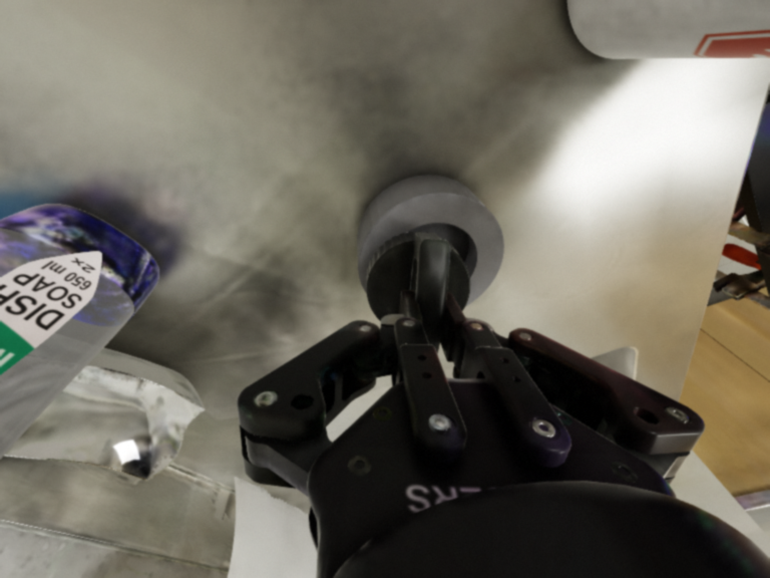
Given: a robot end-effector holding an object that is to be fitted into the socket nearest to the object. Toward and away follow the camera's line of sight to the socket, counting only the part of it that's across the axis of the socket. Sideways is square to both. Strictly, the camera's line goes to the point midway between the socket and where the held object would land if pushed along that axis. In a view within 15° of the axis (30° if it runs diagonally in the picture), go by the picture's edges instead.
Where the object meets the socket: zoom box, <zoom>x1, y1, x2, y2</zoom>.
<zoom>290, 180, 540, 430</zoom>
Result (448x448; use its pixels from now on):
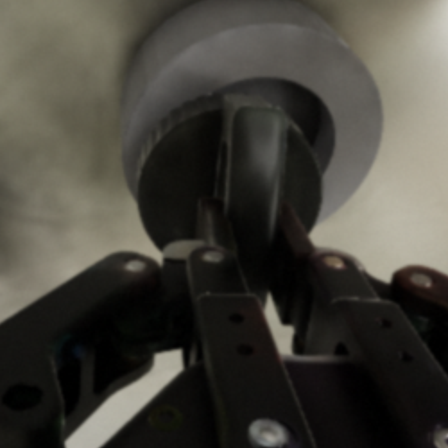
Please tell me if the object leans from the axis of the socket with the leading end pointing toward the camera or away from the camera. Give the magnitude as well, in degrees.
14° away
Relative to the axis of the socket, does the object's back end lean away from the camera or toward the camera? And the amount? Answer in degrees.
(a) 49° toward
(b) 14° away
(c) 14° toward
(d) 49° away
c
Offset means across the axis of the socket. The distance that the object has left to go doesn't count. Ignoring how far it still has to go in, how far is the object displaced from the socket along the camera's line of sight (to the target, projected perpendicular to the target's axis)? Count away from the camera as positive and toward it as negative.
-5.6 mm
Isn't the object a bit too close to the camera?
Yes
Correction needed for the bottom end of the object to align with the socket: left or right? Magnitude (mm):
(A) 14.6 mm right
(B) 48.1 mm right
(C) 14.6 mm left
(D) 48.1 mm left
A
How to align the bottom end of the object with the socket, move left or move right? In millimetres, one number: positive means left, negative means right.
-14.6
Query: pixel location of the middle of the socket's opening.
[253, 153]
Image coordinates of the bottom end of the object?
[223, 177]
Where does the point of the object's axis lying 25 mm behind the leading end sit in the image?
[231, 203]
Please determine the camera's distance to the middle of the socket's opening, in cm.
23.2 cm
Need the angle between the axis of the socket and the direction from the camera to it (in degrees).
36
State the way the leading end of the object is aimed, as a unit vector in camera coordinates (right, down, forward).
[-0.02, -0.40, 0.91]
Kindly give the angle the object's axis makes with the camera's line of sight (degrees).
23
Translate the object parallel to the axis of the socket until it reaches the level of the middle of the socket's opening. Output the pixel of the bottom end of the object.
[217, 155]
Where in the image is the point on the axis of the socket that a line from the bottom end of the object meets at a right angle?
[262, 175]
